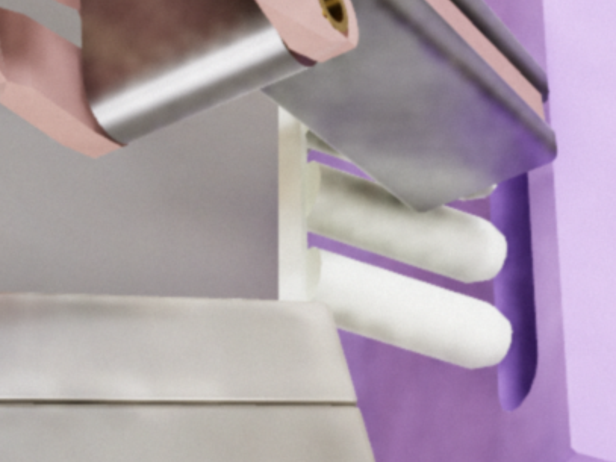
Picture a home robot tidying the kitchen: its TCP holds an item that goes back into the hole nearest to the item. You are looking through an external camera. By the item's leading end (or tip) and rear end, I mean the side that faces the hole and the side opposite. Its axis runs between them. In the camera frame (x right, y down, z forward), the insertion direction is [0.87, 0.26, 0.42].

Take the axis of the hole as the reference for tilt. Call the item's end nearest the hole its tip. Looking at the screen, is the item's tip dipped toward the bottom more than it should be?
Yes
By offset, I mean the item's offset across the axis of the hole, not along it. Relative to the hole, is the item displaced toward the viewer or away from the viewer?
Away from the viewer
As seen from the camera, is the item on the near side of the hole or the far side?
far
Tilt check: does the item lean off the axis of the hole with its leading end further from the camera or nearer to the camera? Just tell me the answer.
further
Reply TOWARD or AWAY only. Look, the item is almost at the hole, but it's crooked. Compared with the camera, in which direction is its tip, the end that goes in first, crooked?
AWAY
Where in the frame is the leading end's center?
(491, 216)
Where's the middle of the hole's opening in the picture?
(511, 247)
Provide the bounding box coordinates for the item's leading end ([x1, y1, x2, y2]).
[469, 61, 516, 380]
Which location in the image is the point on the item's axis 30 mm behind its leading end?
(289, 147)
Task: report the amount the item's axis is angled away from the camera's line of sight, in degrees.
63 deg
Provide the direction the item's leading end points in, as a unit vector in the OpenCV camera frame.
[0.83, 0.29, 0.48]
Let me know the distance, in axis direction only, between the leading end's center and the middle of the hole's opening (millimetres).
3.5 mm
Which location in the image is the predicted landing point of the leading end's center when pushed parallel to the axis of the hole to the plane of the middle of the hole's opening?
(515, 223)
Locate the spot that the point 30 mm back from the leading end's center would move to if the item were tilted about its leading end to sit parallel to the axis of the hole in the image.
(280, 153)
